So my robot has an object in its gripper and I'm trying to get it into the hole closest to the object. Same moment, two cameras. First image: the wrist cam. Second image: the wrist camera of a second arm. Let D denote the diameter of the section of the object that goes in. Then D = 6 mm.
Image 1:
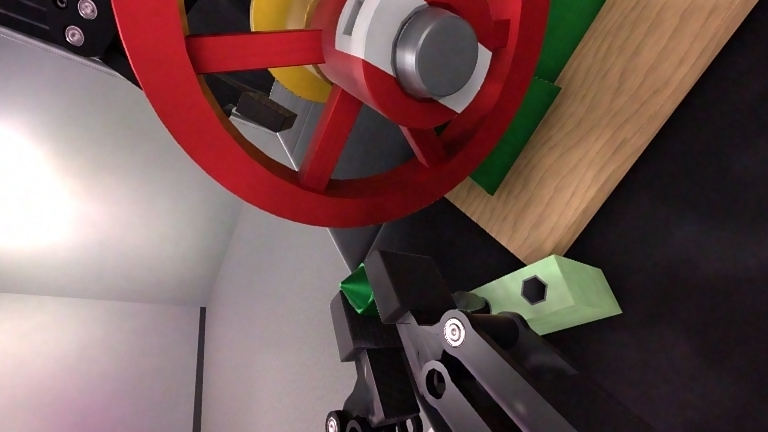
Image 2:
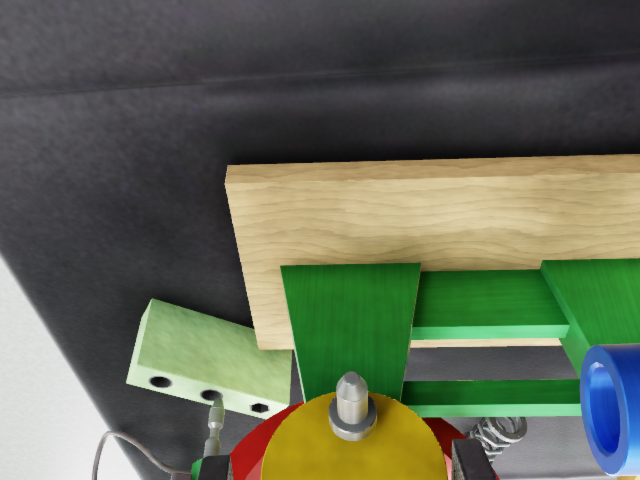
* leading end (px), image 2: (218,399)
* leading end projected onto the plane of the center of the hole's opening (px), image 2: (219,395)
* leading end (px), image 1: (482,302)
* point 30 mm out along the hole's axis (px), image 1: (417,303)
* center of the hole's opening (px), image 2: (211,395)
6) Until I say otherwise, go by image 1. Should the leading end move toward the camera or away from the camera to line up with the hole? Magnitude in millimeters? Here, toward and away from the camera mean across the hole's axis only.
away, 2 mm
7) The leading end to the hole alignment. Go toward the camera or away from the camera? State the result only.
away
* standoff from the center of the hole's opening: 2 mm
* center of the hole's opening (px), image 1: (480,310)
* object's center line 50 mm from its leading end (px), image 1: (362,287)
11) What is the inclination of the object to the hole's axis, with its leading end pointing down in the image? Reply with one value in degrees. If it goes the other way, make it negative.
-0.4
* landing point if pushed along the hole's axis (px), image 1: (485,303)
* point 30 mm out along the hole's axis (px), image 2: (201,465)
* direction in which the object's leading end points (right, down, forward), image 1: [0.80, 0.23, 0.55]
